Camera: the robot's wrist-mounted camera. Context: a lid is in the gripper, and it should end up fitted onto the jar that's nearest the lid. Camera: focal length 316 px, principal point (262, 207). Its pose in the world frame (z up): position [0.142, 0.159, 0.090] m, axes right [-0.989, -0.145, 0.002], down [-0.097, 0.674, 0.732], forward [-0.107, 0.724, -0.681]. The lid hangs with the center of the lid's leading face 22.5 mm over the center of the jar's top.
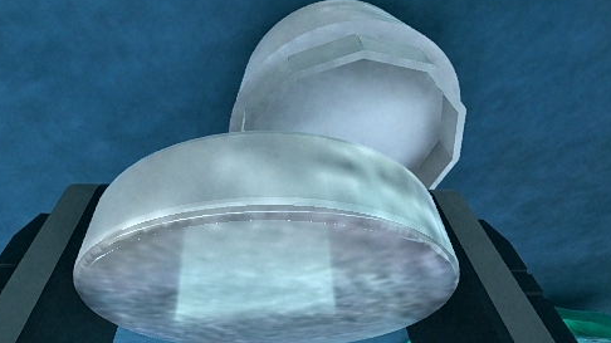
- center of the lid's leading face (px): (265, 248)
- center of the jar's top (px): (346, 164)
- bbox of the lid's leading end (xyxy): [96, 125, 434, 301]
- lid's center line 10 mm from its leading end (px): (265, 302)
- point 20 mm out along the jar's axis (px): (365, 233)
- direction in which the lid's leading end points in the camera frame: [0.00, -0.81, 0.59]
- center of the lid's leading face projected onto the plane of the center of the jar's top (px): (264, 168)
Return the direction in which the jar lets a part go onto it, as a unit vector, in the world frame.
[0.00, 0.00, -1.00]
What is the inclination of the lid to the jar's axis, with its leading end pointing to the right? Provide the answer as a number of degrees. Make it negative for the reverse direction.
1
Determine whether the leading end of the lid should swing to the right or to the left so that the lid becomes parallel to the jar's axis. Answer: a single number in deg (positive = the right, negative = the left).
-1
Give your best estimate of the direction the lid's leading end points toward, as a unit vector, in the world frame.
[0.02, -0.12, -0.99]
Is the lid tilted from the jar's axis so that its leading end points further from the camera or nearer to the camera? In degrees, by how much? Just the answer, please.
nearer, 7°
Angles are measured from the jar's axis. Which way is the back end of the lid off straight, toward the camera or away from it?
Away from the camera, by 7°.
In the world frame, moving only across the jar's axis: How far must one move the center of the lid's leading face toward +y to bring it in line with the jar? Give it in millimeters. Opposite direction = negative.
-3.7
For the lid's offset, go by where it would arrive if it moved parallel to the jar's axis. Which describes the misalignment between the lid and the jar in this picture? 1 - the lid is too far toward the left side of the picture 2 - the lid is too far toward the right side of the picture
1
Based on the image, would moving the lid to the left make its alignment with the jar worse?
Yes
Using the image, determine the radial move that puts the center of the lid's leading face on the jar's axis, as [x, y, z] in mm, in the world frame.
[-18.2, -3.7, 0.0]
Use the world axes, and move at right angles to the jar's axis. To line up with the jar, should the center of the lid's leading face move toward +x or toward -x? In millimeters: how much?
-x, 18.2 mm
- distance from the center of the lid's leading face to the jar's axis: 18.6 mm
